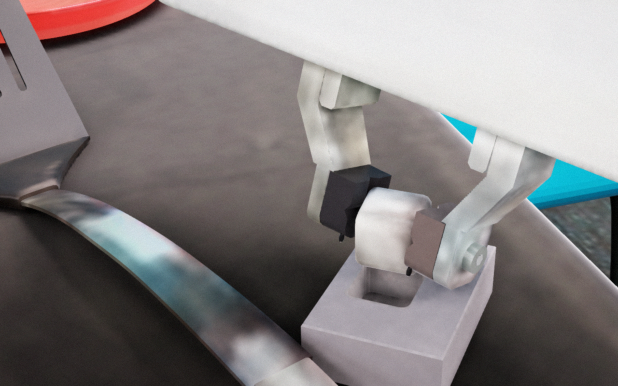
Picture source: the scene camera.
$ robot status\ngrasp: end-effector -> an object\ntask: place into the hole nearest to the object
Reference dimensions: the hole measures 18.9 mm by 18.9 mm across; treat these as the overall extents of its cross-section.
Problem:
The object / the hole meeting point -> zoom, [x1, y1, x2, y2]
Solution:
[290, 150, 490, 350]
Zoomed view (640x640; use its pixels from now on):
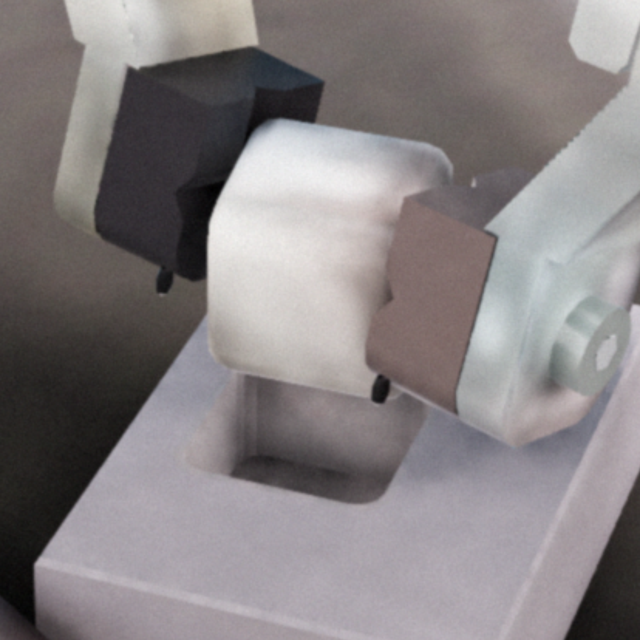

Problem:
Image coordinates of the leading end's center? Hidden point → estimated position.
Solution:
(328, 339)

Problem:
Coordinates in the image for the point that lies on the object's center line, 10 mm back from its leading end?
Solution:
(330, 250)

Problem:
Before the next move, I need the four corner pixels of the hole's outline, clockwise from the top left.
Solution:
(246, 355), (438, 396), (375, 509), (174, 464)

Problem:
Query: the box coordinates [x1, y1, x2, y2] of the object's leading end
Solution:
[205, 267, 447, 416]

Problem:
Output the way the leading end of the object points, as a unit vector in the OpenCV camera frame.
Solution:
[0.03, 0.82, 0.57]

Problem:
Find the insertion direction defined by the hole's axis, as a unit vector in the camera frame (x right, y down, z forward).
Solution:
[0.02, 0.87, 0.50]

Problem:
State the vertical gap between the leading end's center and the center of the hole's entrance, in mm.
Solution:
10.8 mm

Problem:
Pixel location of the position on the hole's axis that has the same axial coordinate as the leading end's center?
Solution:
(310, 330)

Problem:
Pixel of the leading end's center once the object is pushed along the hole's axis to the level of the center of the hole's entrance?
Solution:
(325, 439)

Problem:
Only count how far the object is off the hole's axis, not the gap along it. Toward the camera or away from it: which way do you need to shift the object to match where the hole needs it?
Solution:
Away

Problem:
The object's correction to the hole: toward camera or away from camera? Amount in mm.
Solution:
Away from camera, 1.4 mm.

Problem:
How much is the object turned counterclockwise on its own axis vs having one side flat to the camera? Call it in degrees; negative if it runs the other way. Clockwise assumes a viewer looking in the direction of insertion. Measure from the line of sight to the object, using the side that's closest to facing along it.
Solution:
-14

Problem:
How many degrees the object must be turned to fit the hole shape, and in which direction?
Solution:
4° clockwise

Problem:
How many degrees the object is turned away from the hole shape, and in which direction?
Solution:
4° counterclockwise

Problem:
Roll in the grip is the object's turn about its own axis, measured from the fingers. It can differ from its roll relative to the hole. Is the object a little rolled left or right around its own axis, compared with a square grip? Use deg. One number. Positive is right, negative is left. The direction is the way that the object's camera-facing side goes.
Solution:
22

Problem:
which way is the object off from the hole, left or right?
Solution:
right

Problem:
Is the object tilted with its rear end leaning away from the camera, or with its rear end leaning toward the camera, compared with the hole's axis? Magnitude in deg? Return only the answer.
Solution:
Toward, 5 degrees

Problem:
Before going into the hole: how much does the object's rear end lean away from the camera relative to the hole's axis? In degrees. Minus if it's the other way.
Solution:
-5

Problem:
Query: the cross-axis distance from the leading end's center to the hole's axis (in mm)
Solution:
2.1 mm
